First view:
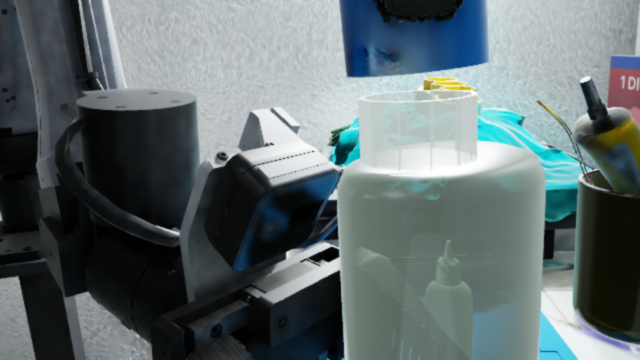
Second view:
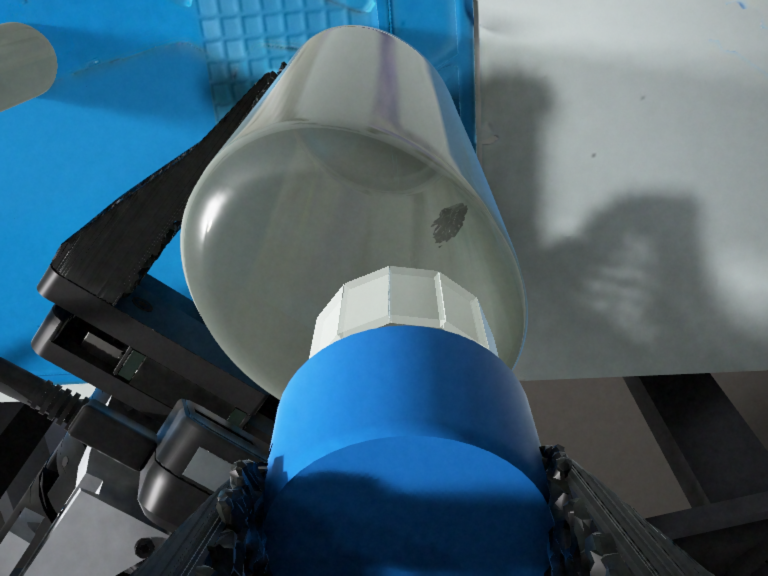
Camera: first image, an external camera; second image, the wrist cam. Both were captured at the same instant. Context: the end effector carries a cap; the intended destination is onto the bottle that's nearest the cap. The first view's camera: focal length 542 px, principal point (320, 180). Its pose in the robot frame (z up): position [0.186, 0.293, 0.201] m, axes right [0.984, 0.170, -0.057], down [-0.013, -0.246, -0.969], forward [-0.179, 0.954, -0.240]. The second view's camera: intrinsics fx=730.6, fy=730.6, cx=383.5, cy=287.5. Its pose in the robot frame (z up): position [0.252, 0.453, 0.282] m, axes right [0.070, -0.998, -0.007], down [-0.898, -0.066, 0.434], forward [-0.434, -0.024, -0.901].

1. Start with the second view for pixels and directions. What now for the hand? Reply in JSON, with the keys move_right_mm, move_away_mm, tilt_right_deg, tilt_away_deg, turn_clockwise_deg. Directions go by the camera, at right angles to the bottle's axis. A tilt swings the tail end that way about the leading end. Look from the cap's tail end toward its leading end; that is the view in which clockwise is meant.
{"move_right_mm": 0.2, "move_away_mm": -0.1, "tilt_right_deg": -1, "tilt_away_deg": -3, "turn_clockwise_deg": 0}

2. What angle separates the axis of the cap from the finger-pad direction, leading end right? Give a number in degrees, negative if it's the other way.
0
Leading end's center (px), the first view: (416, 68)
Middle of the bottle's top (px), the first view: (416, 95)
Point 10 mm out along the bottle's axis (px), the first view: (416, 58)
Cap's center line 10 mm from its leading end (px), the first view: (413, 30)
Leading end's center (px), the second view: (403, 434)
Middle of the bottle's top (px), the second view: (404, 405)
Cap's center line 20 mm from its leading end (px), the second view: (408, 539)
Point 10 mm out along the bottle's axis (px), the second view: (405, 445)
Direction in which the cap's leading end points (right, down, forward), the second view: [-0.01, -0.49, 0.87]
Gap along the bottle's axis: 7 mm
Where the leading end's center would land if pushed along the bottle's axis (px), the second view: (402, 405)
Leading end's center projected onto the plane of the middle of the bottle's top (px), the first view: (416, 95)
